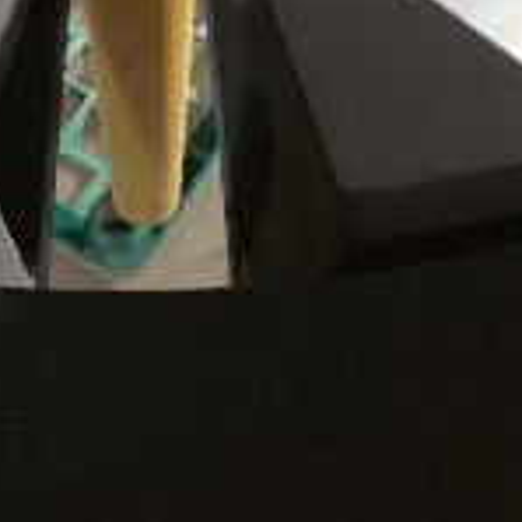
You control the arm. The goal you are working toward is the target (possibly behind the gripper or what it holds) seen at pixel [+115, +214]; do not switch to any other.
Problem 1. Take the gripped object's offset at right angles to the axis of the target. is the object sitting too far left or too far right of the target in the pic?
too far right

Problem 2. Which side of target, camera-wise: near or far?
Far.
